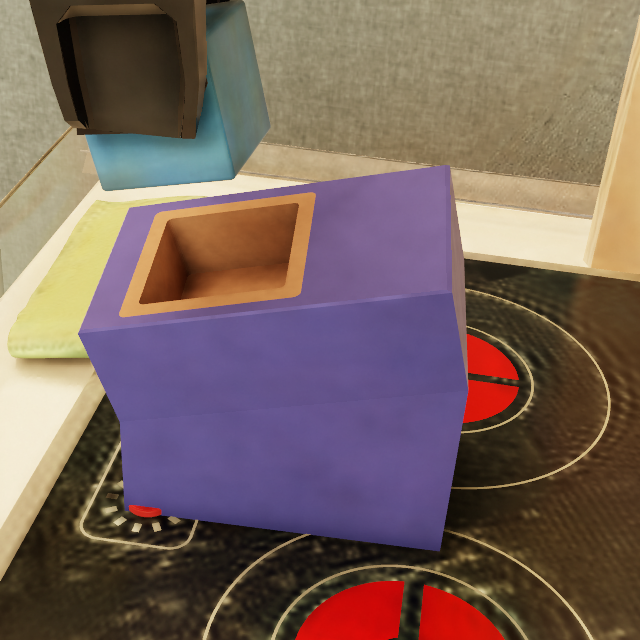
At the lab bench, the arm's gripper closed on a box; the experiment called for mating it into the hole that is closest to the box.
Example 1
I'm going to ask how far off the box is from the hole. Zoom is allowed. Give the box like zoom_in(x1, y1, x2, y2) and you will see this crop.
zoom_in(80, 80, 410, 410)
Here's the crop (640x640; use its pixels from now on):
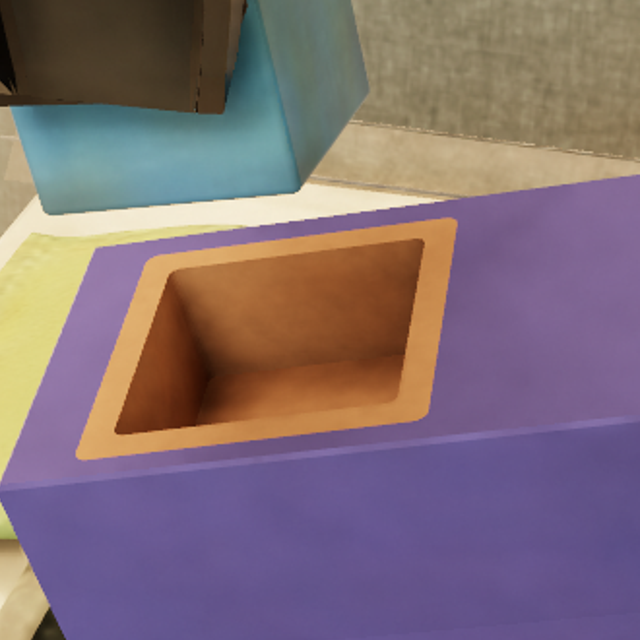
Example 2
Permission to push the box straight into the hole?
Not yet. Tilt the box's back end 3.7° to the left and 9.0° nearer to the camera, pivoting on its leading end. Roll it 6.2° anticlockwise, as seen from its back end. Then push it straight in.
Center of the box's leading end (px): (214, 154)
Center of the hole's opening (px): (275, 332)
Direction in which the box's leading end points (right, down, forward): [0.18, 0.85, 0.49]
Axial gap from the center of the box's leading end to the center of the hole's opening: 25.7 mm
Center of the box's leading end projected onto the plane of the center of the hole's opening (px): (275, 335)
